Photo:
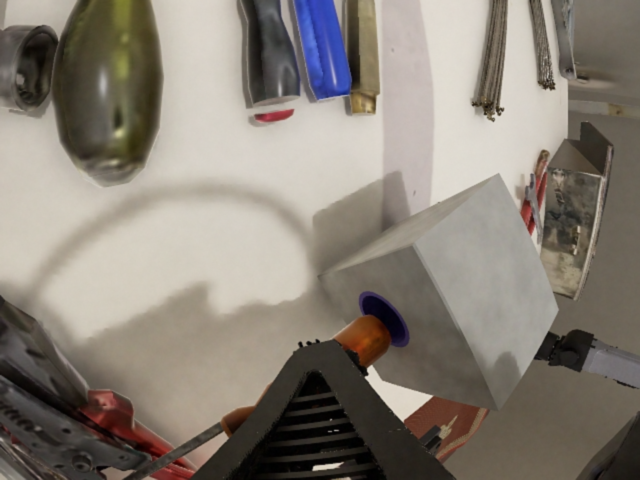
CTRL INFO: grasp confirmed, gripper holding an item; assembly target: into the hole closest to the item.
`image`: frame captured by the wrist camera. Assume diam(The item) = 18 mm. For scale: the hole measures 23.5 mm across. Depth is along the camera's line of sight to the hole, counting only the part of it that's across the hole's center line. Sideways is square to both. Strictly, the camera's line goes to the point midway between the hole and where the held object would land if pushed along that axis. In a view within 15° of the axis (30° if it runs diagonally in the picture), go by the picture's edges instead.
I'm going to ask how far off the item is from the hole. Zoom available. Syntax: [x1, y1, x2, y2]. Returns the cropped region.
[350, 280, 450, 380]
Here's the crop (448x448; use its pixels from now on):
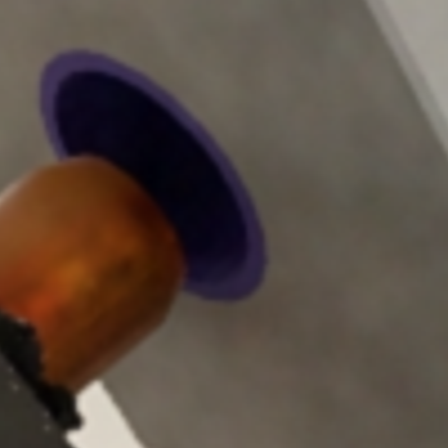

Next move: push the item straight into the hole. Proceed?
Yes. It's lined up and straight, so guide it straight in.

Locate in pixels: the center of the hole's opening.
x=147, y=180

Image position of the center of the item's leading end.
x=127, y=222

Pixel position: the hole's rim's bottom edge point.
x=235, y=283

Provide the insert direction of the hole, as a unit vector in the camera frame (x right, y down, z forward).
[0.78, -0.47, 0.42]

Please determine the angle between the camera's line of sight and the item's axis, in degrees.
68°

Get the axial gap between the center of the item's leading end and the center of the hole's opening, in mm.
3 mm

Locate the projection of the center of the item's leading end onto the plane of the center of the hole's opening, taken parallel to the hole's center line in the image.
x=152, y=200

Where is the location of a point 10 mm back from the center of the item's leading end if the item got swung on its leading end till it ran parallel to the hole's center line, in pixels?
x=42, y=292
